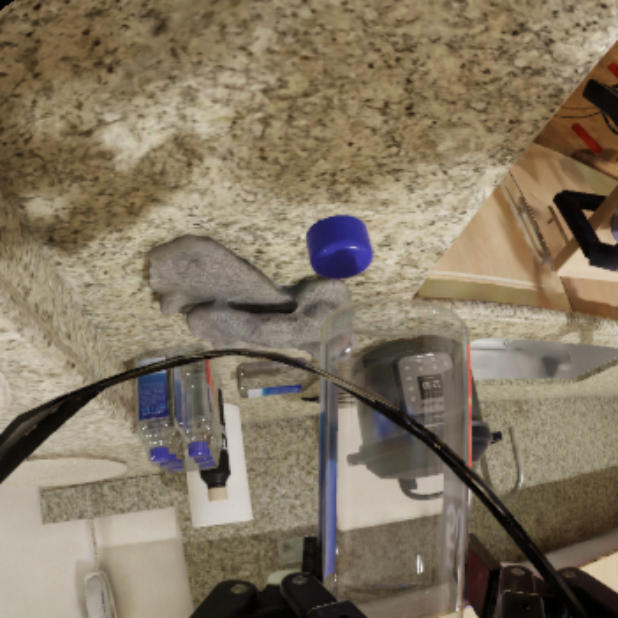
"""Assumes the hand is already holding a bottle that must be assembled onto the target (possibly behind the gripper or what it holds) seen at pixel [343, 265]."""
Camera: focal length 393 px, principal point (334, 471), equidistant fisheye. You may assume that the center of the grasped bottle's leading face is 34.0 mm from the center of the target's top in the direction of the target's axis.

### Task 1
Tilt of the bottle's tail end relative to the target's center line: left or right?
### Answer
left
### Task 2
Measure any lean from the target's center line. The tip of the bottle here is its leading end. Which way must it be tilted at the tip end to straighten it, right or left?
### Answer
left
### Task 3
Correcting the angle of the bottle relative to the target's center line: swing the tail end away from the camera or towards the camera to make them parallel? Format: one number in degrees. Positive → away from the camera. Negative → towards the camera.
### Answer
-5
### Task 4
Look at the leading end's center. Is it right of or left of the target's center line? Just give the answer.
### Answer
right
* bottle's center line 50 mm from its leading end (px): (393, 430)
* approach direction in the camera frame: [-0.15, -0.98, 0.10]
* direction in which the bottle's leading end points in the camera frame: [0.01, -1.00, -0.02]
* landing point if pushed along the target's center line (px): (378, 258)
